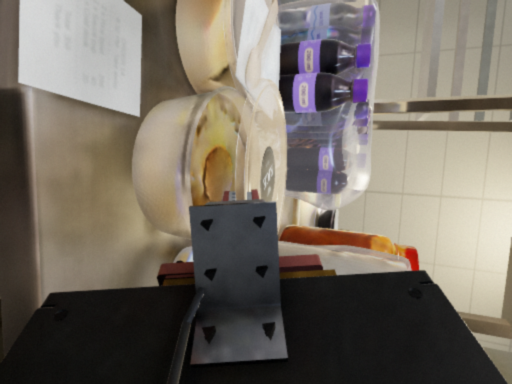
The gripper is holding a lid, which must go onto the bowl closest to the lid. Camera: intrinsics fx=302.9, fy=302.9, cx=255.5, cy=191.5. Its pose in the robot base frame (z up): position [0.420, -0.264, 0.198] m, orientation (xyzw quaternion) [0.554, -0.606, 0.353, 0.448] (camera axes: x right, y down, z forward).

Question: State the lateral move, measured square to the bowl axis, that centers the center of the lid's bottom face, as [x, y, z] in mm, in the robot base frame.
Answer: [-0.7, -8.0, 0.0]

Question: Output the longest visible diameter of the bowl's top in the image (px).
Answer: 163

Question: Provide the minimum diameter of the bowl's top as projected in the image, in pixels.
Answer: 71

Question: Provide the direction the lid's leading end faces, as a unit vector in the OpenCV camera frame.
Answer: [-0.96, -0.06, 0.26]

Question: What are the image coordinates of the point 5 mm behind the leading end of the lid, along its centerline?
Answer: [270, 172]

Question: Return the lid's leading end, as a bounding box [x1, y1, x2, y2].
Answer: [235, 77, 281, 262]

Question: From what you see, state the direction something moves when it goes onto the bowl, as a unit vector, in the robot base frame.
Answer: [0.00, 0.00, -1.00]

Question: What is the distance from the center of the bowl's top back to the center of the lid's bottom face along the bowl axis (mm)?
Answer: 32

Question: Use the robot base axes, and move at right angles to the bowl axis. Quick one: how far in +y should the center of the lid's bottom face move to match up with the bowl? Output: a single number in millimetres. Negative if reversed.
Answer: -8

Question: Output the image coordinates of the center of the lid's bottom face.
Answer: [264, 172]

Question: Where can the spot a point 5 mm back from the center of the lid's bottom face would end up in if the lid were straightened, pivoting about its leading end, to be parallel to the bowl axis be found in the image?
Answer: [270, 172]

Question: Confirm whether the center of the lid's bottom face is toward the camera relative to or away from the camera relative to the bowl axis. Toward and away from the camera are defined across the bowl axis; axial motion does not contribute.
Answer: toward

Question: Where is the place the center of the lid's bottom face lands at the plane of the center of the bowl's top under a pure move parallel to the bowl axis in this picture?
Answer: [229, 170]

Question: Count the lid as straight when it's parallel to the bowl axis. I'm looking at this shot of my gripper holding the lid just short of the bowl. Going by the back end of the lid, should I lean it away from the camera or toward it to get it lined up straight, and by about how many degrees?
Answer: Toward the camera, 5°

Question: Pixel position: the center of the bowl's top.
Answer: [233, 170]
